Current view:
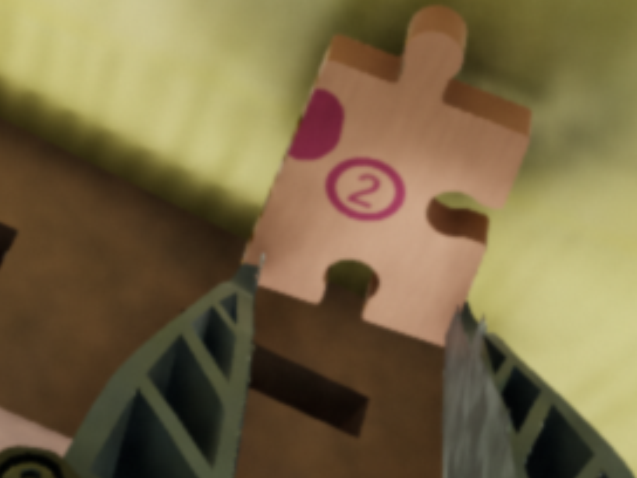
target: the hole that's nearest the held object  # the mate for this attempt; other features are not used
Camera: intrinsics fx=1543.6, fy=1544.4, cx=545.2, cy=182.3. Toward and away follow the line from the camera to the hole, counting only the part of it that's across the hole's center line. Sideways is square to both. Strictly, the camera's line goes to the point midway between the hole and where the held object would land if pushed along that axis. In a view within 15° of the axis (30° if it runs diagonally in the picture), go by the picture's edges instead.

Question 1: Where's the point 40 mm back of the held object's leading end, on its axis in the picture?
[448, 80]
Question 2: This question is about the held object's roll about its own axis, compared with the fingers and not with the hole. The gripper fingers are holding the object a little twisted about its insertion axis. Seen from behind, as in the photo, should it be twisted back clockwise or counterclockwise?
Counterclockwise
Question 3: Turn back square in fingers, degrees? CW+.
-6°
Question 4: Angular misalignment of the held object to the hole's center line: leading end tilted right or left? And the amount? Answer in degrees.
Right, 13°
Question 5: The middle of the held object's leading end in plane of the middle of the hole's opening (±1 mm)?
No
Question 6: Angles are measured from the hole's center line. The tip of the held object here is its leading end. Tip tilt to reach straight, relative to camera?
7° away from the camera.
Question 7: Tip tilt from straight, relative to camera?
7° toward the camera.
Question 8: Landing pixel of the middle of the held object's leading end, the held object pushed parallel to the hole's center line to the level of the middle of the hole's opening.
[275, 376]
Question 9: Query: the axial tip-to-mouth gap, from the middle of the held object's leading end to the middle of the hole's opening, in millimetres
24.1 mm
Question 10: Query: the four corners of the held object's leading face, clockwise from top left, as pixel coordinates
[245, 248], [449, 318], [446, 348], [236, 278]
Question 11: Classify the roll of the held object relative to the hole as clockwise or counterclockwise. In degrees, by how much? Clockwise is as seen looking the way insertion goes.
Counterclockwise, 1°
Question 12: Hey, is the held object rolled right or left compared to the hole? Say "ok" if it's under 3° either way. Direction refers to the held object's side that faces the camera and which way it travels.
ok
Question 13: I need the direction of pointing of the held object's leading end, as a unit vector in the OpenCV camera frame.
[-0.39, 0.72, 0.57]
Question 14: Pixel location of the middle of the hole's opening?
[271, 374]
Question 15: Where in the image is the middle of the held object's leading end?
[345, 298]
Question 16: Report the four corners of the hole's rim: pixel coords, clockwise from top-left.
[182, 308], [369, 398], [358, 438], [165, 349]
